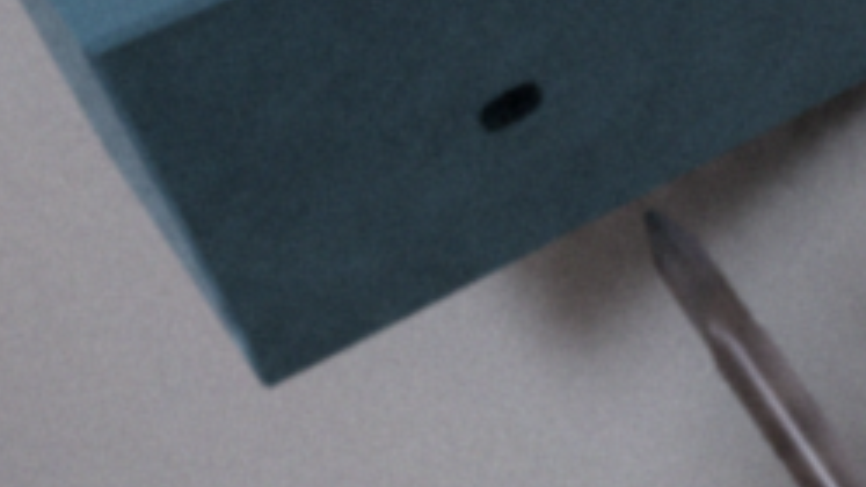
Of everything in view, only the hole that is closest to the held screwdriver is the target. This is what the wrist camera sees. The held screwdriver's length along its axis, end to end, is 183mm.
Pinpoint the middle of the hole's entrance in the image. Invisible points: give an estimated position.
(510, 107)
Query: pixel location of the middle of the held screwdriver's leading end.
(647, 212)
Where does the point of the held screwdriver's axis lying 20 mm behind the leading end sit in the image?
(786, 412)
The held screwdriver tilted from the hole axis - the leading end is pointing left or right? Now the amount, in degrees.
0°
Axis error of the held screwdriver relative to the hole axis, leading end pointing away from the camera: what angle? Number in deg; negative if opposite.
1
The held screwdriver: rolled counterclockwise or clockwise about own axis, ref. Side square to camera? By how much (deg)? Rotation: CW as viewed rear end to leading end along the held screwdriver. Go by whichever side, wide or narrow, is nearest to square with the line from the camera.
Unclear from this view: somewhere between 38° clockwise and 9° clockwise. I'd look again from closer, or from another side.
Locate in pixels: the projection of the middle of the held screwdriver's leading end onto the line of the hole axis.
(596, 231)
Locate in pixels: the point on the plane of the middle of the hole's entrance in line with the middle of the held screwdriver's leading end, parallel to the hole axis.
(563, 91)
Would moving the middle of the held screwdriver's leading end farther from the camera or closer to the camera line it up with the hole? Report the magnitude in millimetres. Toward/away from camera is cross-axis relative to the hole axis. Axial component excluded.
Closer, 2.6 mm
